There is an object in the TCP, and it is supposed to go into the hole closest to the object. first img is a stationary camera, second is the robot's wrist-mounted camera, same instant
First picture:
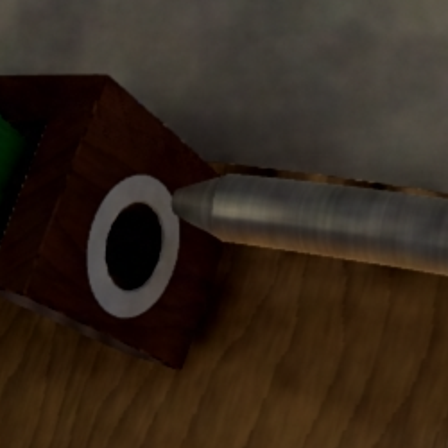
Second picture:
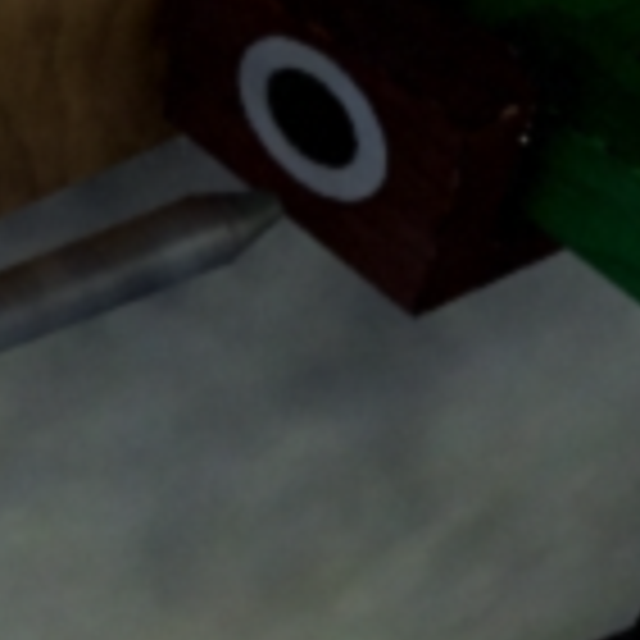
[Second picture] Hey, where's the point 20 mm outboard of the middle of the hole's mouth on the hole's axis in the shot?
[156, 187]

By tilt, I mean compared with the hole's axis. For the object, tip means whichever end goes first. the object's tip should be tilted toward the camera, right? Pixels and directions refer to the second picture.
no

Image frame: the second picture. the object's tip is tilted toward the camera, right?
yes

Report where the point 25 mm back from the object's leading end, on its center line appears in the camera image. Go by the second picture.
[71, 283]

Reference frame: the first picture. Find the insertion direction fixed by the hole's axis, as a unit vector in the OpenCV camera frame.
[-0.75, -0.23, 0.61]

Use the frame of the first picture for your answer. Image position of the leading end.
[176, 201]

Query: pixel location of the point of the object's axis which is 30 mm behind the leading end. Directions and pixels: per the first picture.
[391, 228]

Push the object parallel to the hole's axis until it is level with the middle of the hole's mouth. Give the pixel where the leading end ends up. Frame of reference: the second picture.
[334, 176]

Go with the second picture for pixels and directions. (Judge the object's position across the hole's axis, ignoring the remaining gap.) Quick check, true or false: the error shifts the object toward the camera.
False

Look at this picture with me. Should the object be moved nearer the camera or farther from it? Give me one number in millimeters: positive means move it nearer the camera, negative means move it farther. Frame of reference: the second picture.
+2.8 mm

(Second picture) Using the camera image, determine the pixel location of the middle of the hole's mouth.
[310, 117]

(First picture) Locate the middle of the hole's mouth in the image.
[134, 246]

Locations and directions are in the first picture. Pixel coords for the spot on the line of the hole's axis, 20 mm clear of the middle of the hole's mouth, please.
[253, 269]

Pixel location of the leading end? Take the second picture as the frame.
[274, 203]

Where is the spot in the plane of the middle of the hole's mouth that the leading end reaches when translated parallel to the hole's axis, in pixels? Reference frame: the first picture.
[132, 195]
